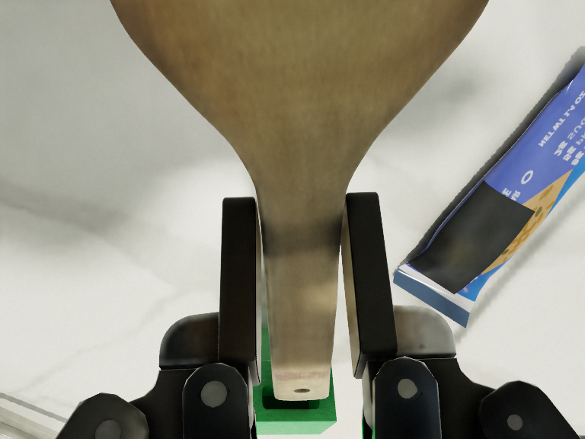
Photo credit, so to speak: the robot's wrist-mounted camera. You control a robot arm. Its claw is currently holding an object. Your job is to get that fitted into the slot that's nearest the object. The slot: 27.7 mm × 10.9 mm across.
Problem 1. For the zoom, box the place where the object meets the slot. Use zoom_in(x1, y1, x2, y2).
zoom_in(260, 239, 460, 439)
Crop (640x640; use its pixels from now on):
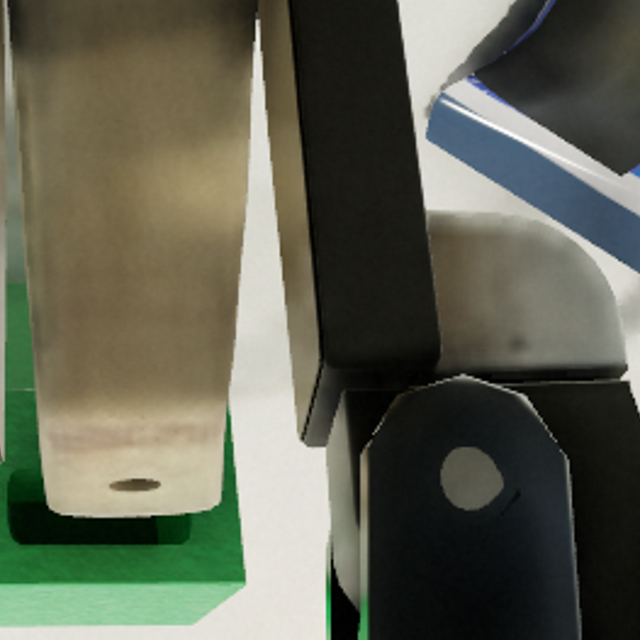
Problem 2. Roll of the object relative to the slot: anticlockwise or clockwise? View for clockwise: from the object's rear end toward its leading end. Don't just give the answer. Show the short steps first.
Across its leading end, its midline runs from [75, 491] to [197, 486]
Matched to the slot, that would run from [75, 492] to [196, 485]
So it's rolled about 2° clockwise
Final answer: clockwise
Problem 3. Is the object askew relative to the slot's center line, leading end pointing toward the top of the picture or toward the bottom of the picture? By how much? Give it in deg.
1 degree up
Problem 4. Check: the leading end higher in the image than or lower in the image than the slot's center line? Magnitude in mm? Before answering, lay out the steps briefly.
Leading end at [136, 488], slot at [100, 506]
Gap along the axis ≈ 1.1 mm
Pushed straight in, it lands at [134, 491]
Its miss has a component of 18.1 px toward the top of the picture
Scale that way ≈ 6.86 px/mm
Offset = 18.1 / 6.86 = 2.6 mm
Final answer: 2.6 mm higher
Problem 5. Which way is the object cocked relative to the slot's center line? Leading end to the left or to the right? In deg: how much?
15 degrees right
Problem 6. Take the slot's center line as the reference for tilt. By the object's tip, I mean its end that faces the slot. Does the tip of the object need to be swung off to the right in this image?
No.
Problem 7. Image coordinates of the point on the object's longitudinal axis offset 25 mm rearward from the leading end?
[135, 442]
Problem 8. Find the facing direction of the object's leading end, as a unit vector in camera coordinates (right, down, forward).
[0.02, 0.51, 0.86]
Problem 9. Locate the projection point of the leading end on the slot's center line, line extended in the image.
[101, 504]
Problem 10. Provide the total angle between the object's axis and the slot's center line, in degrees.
15
